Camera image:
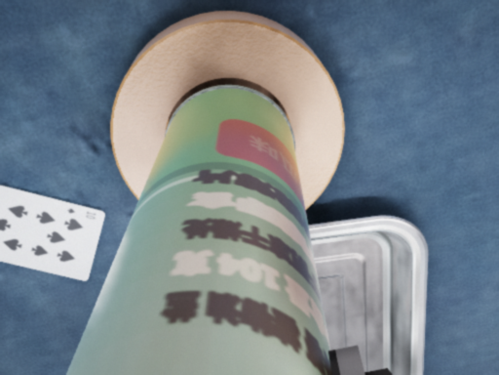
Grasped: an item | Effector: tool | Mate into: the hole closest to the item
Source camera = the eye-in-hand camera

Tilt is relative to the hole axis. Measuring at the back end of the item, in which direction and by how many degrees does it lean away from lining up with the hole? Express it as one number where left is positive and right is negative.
+3°
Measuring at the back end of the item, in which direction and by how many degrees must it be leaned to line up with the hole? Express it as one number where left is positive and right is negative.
-3°
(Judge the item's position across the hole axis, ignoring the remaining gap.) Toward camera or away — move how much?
1.0 mm away from the camera.
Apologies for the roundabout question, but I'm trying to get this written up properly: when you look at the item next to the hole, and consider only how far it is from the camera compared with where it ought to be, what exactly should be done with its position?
Move it farther from the camera
